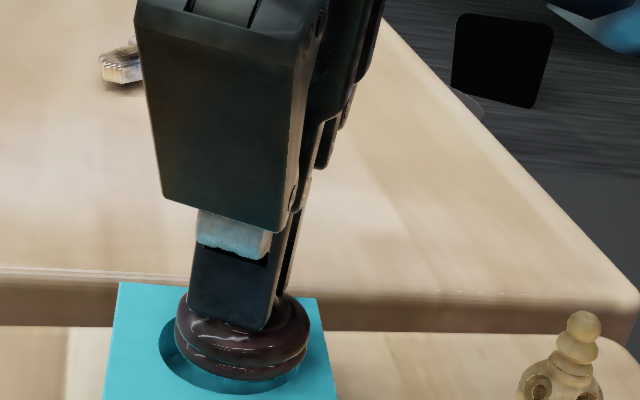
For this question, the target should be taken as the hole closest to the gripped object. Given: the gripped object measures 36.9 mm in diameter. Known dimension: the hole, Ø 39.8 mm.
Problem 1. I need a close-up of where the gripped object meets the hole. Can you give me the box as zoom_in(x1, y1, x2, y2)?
zoom_in(130, 150, 380, 400)
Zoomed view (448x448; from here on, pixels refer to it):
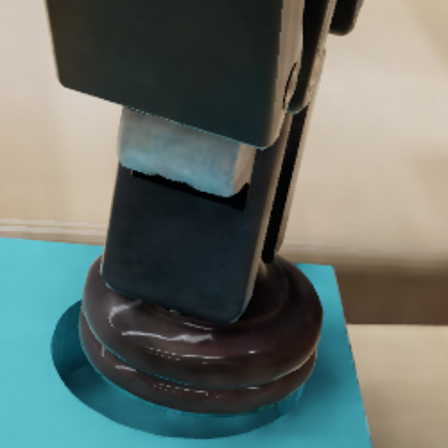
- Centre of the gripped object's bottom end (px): (196, 346)
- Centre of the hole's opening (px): (179, 354)
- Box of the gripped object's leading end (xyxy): [77, 279, 312, 422]
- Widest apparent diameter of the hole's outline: 257 px
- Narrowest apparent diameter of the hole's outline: 154 px
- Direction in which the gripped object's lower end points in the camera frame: [-0.19, 0.88, 0.43]
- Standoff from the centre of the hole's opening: 2 mm
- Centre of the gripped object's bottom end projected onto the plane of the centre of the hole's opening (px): (194, 358)

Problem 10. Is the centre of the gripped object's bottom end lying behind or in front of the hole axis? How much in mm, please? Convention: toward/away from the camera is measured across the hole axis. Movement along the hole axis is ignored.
0 mm
